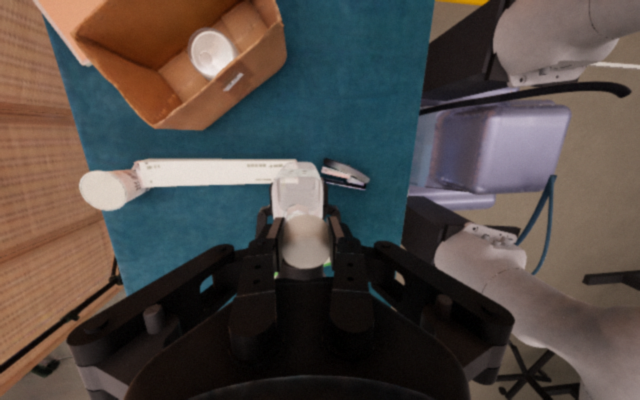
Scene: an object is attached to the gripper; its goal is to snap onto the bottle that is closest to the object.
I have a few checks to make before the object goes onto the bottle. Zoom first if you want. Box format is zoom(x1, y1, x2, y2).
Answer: zoom(220, 160, 340, 280)
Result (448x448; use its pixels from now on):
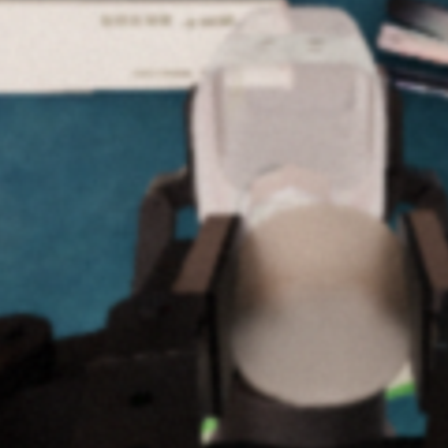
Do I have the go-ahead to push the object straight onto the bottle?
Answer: No. Tilt the object's rear end 18° toward the camera, pivoting on its leading end. Shift the object 6 mm left and 9 mm away from the camera. Then guide it straight on.
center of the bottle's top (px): (291, 240)
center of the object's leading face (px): (322, 267)
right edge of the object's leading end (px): (405, 268)
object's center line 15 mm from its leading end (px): (321, 326)
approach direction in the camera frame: [-0.08, -0.30, 0.95]
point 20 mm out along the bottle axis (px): (289, 279)
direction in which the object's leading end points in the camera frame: [-0.05, -0.58, 0.82]
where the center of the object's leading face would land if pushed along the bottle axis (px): (319, 205)
